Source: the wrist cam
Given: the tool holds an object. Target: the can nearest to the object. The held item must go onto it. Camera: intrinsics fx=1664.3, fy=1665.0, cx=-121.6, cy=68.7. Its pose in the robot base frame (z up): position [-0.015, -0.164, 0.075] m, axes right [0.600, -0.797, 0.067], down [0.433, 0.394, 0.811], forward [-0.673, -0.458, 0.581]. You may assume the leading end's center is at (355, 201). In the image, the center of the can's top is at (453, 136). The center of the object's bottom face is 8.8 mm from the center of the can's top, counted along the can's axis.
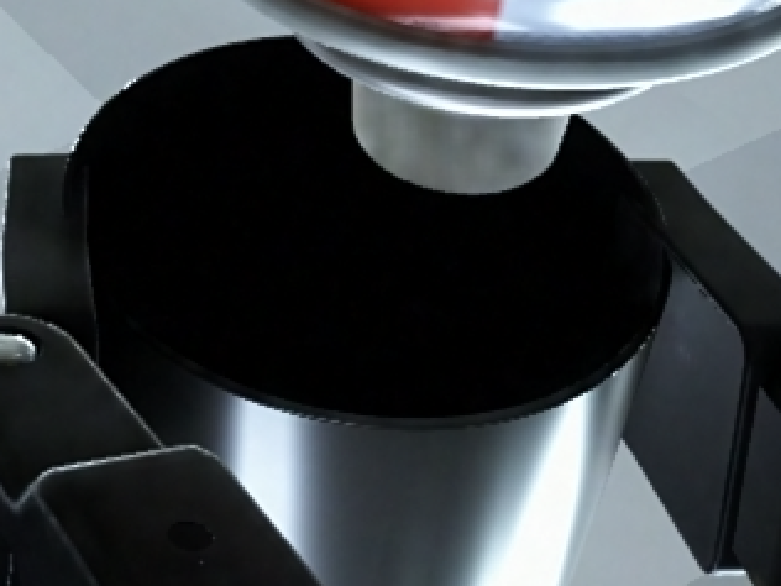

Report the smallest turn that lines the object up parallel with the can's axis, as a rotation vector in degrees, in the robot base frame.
[0, 1, 0]

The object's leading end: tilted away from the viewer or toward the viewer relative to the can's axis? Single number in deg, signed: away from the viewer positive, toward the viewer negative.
0

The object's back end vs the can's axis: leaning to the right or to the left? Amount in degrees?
1° left

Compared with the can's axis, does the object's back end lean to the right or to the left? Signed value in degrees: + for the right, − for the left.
-1

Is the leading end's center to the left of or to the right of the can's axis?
Left

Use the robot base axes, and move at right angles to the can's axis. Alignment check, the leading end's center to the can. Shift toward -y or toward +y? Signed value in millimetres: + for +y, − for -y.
-4.1
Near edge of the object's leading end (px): (317, 415)
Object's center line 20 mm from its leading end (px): (331, 357)
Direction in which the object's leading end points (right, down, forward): [-0.05, -0.80, -0.59]
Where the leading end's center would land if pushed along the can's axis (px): (365, 124)
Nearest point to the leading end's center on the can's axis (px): (440, 214)
